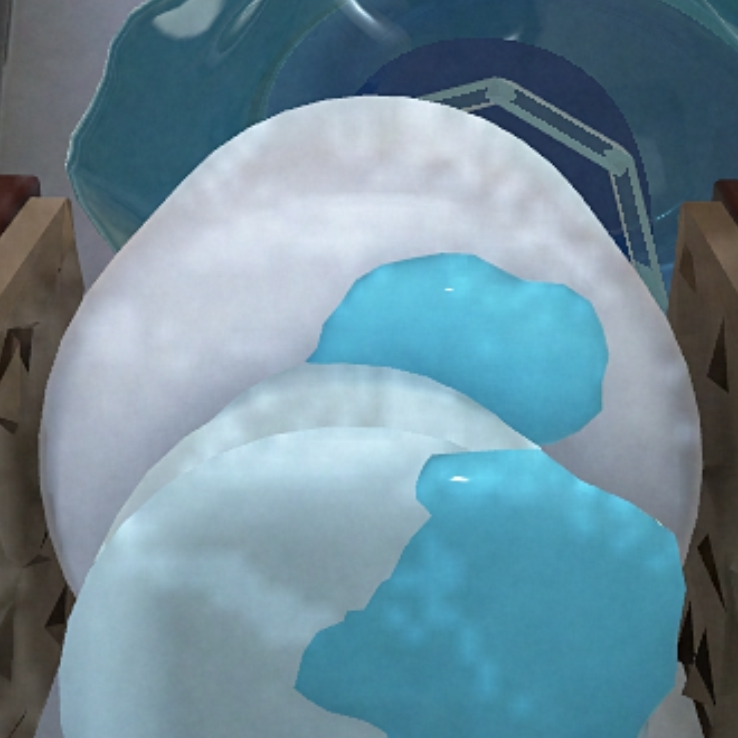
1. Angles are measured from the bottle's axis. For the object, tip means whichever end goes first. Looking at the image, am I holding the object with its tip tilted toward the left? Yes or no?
Yes

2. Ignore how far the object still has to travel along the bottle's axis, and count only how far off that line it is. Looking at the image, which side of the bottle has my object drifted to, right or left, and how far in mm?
Left, 5.1 mm

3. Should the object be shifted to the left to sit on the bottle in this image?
No

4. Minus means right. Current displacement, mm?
5.1 mm

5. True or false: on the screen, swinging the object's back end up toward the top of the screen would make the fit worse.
False

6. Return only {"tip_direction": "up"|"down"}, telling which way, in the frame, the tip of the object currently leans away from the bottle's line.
{"tip_direction": "up"}

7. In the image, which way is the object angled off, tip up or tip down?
Tip up

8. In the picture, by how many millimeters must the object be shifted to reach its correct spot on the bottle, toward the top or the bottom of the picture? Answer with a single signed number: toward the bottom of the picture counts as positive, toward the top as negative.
-3.8 mm
